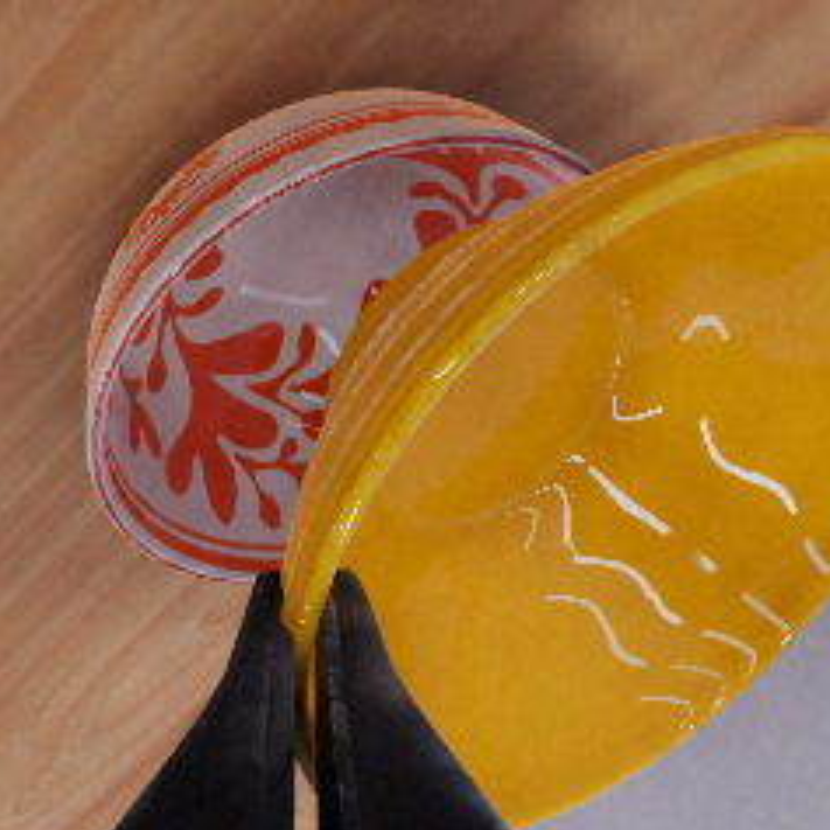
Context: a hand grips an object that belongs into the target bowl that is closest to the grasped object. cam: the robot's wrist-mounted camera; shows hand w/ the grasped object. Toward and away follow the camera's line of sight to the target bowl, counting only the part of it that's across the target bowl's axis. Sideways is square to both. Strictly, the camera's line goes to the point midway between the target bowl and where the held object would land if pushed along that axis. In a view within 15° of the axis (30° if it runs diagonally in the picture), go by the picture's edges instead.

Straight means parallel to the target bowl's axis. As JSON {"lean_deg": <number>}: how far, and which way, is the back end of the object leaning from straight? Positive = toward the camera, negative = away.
{"lean_deg": 2}
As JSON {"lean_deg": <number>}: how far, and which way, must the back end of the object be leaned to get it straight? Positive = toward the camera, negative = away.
{"lean_deg": -2}
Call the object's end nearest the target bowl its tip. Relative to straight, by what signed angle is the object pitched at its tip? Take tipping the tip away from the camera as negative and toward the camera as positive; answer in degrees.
-2°
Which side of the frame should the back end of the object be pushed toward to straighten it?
Left
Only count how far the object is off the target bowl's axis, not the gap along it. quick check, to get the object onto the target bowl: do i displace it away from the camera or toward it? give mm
away from the camera, 22.7 mm
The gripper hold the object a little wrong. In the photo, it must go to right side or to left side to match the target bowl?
Left side
